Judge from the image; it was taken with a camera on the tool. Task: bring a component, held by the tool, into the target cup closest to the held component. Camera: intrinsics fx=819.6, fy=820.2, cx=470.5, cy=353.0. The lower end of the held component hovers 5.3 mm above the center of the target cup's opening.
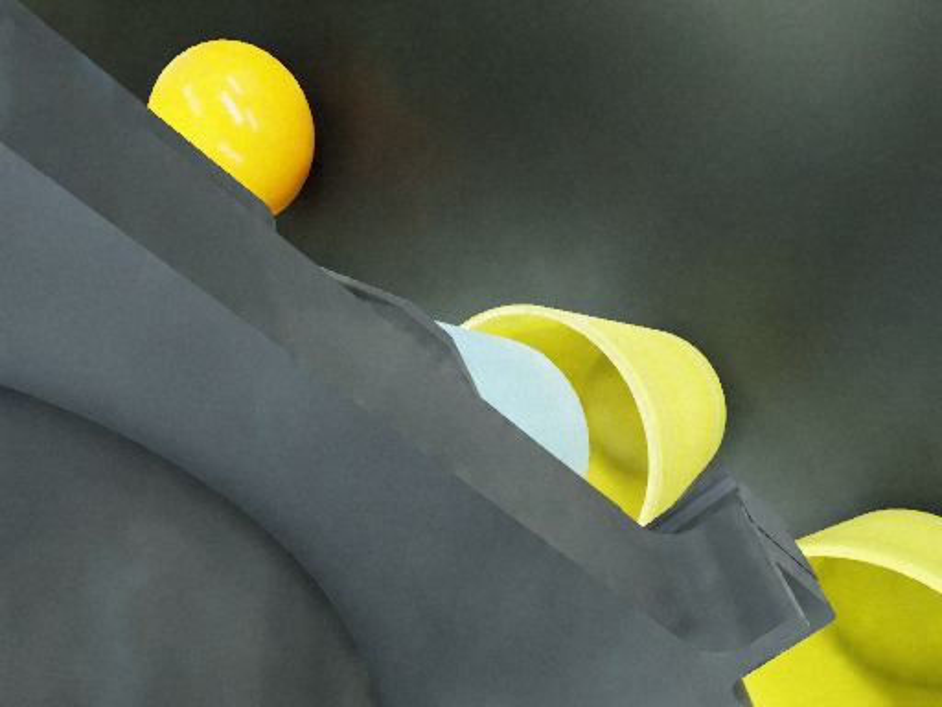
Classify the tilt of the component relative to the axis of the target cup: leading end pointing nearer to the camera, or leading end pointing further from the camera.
further

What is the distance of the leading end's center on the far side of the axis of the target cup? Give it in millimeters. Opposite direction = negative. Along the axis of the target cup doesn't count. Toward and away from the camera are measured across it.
3.3

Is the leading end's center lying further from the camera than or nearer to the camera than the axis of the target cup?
further

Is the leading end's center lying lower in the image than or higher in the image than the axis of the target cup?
higher

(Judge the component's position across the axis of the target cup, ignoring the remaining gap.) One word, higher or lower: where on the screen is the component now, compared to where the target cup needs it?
higher
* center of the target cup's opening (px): (522, 449)
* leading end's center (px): (497, 440)
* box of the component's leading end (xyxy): [415, 338, 590, 541]
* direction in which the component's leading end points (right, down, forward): [0.53, -0.05, 0.85]
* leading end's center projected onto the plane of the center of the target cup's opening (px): (508, 436)
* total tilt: 5°
